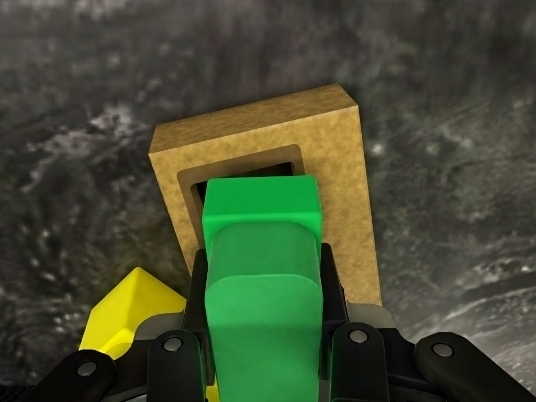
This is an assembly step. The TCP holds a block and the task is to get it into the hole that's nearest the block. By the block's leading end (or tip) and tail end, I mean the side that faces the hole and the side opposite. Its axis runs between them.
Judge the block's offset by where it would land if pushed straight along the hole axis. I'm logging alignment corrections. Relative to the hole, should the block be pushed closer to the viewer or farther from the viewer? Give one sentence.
It should be pushed farther from the viewer.
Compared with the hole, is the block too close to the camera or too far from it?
Too close
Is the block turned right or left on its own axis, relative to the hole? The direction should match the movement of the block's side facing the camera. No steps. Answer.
right
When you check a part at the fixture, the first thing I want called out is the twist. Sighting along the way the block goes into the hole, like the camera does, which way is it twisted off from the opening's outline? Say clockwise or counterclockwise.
clockwise
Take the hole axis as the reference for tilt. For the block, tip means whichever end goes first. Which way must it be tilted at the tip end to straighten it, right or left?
left
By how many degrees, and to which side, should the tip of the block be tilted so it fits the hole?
7° to the left
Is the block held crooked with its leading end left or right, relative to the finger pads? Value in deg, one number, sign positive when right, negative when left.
1
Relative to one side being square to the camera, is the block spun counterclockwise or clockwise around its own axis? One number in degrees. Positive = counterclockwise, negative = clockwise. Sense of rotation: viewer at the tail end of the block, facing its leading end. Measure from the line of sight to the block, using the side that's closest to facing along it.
1
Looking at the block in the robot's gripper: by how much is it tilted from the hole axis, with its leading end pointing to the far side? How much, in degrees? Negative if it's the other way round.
-8
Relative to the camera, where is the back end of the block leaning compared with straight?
Away from the camera
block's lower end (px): (265, 257)
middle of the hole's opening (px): (262, 256)
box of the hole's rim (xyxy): [188, 160, 323, 336]
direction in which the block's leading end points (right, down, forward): [-0.01, -0.59, 0.81]
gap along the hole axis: 10.6 mm
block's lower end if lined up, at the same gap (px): (265, 274)
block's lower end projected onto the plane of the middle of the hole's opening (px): (262, 240)
